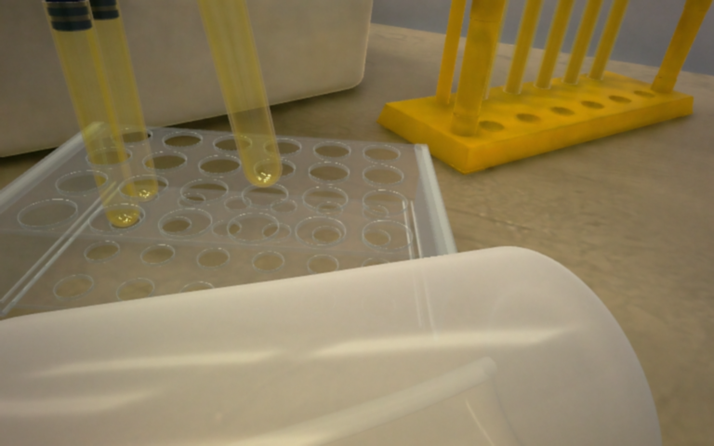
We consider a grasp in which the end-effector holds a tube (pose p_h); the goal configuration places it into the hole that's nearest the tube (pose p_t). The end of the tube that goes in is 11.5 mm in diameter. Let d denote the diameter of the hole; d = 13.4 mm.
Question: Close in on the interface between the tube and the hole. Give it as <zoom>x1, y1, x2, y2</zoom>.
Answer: <zoom>170, 40, 400, 270</zoom>
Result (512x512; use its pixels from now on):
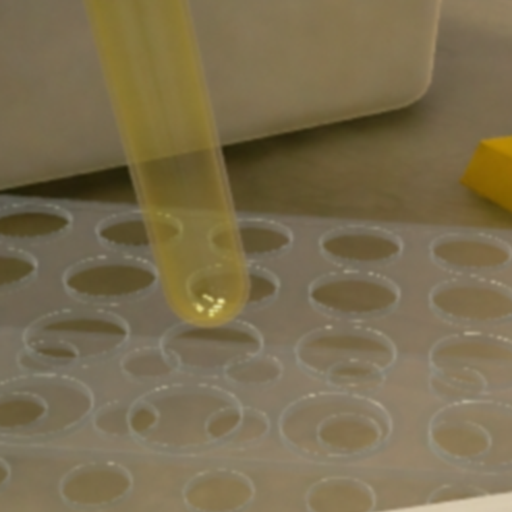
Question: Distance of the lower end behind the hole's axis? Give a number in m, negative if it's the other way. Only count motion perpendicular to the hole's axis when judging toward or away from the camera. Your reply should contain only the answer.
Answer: 0.0000
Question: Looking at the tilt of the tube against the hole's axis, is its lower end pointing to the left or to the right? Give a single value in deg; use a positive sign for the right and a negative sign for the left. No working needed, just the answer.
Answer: 10
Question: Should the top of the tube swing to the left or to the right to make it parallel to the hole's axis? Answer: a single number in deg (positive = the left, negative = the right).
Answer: -10
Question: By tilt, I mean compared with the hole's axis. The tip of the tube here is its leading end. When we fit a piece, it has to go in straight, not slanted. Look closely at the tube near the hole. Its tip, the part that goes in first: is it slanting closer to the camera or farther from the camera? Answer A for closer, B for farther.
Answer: A
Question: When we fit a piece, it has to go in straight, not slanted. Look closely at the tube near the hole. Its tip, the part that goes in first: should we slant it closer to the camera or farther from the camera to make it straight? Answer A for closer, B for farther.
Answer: B
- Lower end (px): [216, 322]
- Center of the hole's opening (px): [211, 341]
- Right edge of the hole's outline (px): [261, 340]
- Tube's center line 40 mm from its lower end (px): [141, 20]
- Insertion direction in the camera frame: [-0.07, 0.84, 0.54]
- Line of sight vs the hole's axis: 60 degrees
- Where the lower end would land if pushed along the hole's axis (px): [217, 341]
